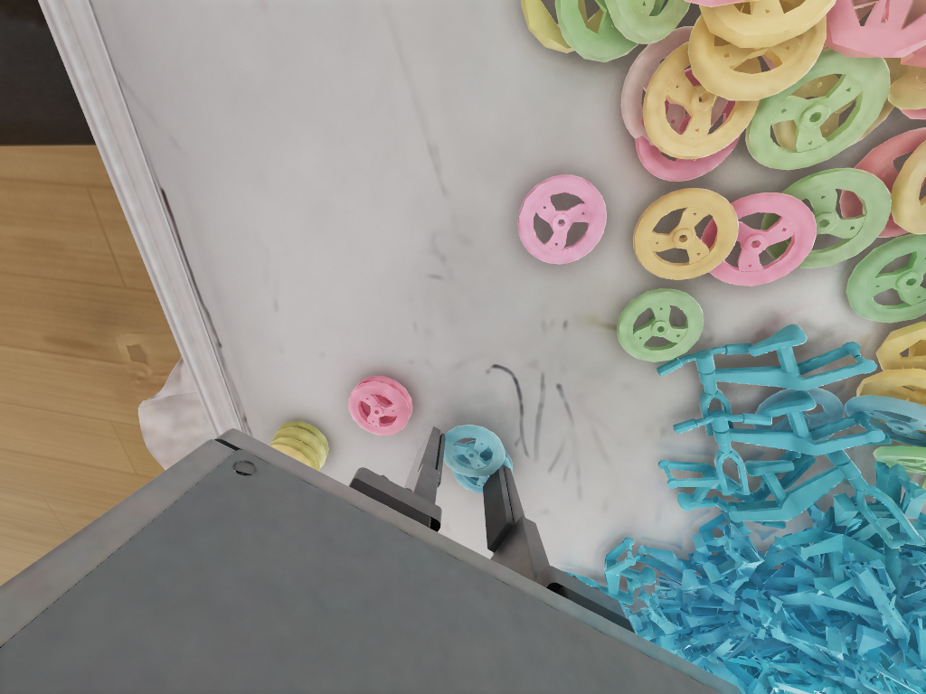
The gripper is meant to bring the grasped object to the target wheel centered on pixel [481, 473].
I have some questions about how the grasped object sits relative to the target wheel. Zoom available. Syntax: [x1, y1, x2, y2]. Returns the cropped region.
[390, 360, 550, 520]
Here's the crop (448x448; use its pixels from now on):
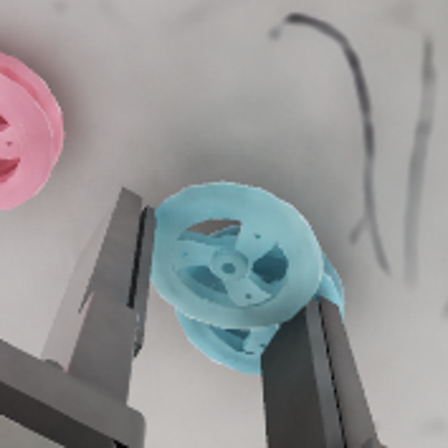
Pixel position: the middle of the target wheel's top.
(256, 319)
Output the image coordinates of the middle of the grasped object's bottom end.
(232, 247)
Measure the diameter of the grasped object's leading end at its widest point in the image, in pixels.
178
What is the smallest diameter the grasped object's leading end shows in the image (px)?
132
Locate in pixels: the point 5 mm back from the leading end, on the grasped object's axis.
(228, 268)
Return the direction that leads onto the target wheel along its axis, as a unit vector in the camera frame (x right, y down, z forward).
[0.18, -0.46, 0.87]
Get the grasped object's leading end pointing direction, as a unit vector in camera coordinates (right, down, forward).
[0.17, -0.47, 0.87]
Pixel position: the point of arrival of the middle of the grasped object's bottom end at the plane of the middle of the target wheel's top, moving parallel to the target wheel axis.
(234, 242)
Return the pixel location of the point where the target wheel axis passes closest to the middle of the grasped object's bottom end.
(255, 325)
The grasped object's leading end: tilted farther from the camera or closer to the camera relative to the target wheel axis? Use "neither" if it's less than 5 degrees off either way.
neither
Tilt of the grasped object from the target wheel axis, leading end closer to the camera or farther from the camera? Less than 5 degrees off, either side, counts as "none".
none
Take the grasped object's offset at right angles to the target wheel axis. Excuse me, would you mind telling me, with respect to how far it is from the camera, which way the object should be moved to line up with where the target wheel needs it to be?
Farther from the camera
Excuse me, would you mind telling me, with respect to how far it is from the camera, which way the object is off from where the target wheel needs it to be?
Too near the camera
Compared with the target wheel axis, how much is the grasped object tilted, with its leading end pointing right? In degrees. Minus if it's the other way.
-1
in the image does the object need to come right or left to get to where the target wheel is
right
